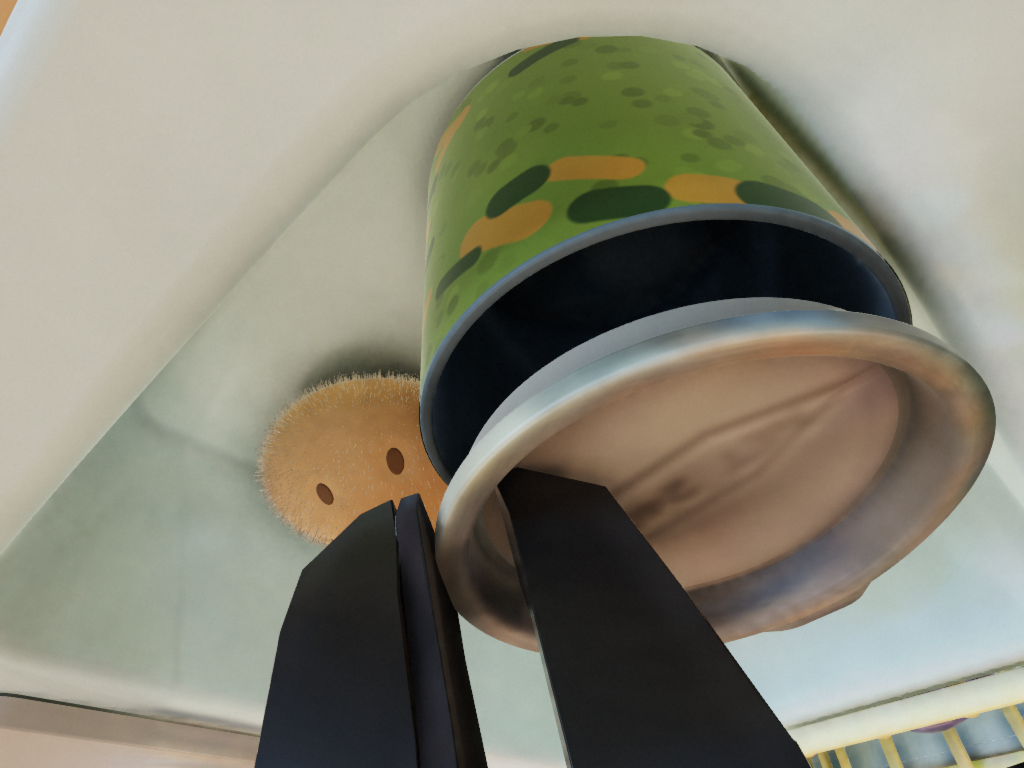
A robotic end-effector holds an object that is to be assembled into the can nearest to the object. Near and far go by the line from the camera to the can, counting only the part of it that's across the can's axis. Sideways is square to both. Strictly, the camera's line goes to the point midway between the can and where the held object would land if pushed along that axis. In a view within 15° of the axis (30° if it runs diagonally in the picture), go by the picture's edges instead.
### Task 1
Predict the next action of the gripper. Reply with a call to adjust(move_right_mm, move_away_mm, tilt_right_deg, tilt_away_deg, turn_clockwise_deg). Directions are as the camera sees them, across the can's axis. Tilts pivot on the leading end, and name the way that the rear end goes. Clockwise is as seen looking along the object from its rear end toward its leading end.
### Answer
adjust(-0.5, -4.7, -4, 1, 0)
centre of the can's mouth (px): [659, 420]
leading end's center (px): [682, 480]
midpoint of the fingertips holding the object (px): [474, 541]
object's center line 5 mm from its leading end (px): [696, 512]
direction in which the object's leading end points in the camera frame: [-0.14, -0.69, 0.71]
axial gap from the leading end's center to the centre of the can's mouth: 6.9 mm
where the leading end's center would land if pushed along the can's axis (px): [669, 439]
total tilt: 4°
